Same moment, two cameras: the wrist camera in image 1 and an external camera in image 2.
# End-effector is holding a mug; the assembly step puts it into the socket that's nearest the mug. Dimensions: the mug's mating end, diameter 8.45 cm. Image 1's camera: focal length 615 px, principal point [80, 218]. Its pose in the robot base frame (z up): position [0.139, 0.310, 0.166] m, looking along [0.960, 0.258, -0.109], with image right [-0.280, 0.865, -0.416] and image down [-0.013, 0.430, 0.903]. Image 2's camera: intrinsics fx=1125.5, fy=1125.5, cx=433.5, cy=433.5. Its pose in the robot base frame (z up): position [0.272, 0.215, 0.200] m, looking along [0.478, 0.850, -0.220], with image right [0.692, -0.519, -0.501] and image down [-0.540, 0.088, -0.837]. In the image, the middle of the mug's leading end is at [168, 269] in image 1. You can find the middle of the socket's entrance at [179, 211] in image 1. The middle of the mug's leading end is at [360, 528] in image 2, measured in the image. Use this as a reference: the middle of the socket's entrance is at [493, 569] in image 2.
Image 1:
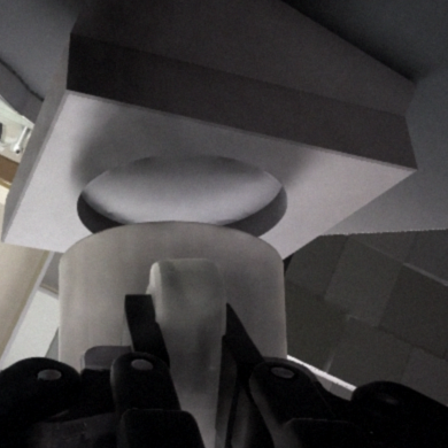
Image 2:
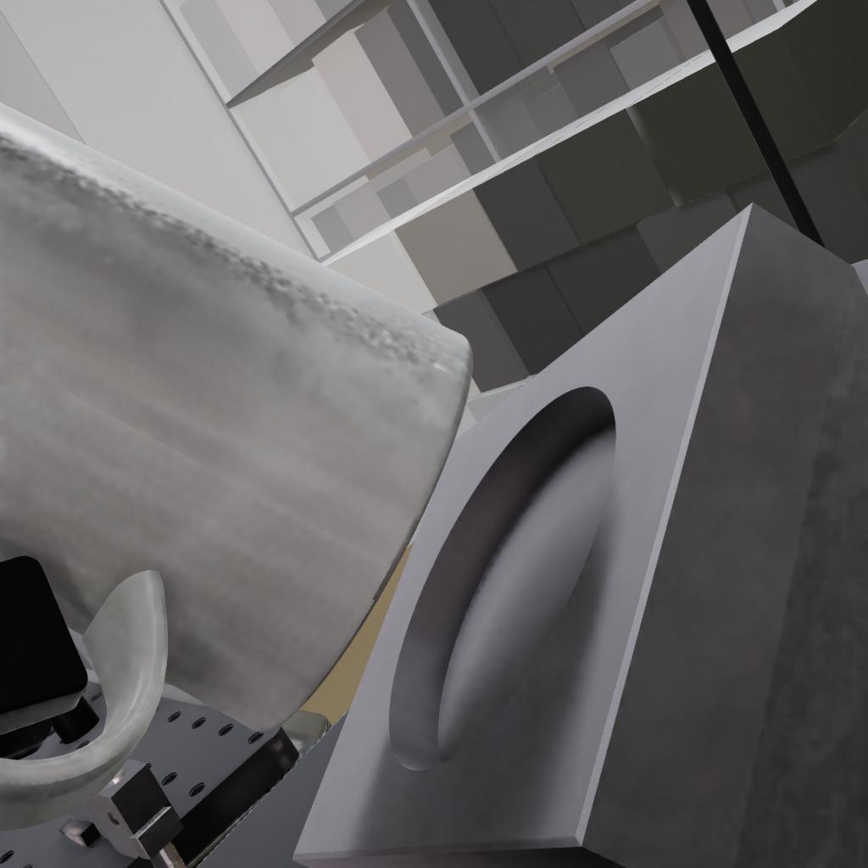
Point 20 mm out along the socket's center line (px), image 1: [180, 254]
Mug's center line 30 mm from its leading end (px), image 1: [169, 345]
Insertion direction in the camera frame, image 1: [0.05, -0.88, 0.46]
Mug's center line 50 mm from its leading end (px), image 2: [125, 404]
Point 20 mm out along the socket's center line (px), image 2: [411, 527]
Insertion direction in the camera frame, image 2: [0.86, 0.47, 0.22]
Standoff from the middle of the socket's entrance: 0.0321 m
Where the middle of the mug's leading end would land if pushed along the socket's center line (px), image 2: [501, 601]
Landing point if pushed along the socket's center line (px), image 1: [166, 196]

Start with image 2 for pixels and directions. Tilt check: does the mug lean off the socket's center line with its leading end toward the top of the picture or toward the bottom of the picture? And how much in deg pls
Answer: Down, 1°

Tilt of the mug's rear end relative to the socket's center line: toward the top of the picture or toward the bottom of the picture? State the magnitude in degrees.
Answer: Up, 1°

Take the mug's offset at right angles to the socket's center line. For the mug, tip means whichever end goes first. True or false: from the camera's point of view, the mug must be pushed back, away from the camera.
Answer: True

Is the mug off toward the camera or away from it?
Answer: toward

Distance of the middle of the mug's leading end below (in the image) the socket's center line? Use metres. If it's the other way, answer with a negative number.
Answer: +0.0050

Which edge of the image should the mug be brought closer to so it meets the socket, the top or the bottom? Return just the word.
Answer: top

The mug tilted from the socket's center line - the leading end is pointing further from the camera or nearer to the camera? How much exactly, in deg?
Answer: 0°

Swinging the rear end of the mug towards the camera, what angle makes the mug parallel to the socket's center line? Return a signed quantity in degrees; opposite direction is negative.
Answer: 0
